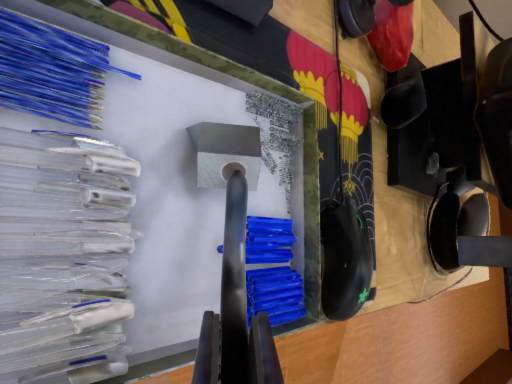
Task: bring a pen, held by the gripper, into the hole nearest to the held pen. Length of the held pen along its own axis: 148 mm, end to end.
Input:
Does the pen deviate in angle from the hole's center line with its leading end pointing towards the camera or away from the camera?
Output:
towards

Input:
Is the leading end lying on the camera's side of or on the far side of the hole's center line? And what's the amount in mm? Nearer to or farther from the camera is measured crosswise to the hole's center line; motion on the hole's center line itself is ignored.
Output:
camera's side, 6.9 mm

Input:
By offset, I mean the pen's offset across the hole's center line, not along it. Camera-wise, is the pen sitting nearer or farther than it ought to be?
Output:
nearer

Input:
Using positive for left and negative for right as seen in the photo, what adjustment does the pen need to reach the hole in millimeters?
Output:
+2.2 mm

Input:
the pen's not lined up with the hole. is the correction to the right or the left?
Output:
to the left

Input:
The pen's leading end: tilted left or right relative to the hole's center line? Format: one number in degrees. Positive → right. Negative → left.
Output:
0
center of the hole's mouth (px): (233, 172)
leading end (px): (237, 172)
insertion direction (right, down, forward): [-0.03, -0.63, 0.77]
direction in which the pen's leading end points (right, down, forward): [-0.02, -0.74, 0.67]
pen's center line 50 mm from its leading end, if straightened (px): (236, 230)
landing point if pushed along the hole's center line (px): (237, 163)
